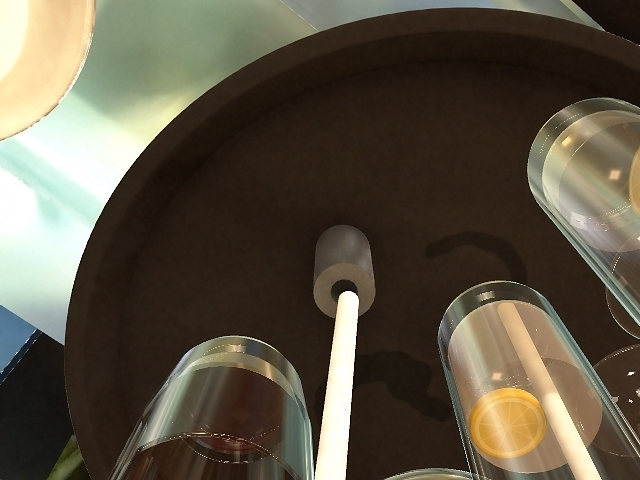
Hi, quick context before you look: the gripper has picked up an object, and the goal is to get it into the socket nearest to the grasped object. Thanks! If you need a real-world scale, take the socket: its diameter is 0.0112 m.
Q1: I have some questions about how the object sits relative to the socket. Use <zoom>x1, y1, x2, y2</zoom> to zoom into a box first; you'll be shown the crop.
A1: <zoom>310, 250, 410, 350</zoom>
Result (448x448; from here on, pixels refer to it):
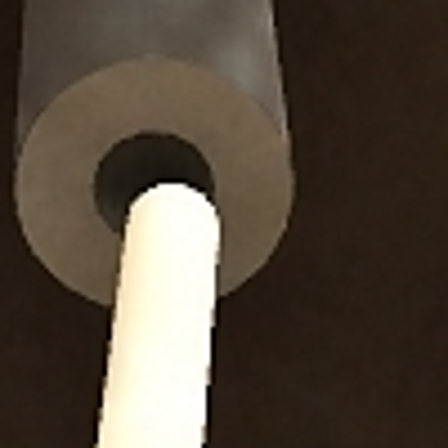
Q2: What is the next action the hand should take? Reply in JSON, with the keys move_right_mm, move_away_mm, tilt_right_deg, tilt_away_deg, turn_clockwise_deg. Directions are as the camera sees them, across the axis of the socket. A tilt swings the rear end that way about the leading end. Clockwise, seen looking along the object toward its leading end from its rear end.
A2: {"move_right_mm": -1.6, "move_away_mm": 0.0, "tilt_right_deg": 4, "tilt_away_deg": -2, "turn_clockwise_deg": 0}
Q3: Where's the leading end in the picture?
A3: [172, 225]
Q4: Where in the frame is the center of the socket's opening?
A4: [153, 188]
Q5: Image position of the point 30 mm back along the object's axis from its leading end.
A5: [155, 392]
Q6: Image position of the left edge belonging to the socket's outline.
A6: [91, 190]
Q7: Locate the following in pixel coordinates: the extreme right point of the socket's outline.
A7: [215, 186]
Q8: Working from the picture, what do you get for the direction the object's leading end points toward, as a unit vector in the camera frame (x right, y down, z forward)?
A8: [0.08, -0.37, 0.93]
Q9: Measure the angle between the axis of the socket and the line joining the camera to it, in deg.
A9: 24°
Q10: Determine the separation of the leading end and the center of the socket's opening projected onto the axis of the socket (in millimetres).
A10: 8.2 mm
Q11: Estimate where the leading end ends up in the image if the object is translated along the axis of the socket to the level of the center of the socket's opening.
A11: [171, 188]
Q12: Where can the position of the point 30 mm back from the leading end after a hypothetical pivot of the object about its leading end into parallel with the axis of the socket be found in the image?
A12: [180, 381]
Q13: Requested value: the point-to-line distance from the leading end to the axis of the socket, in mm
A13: 1.6 mm
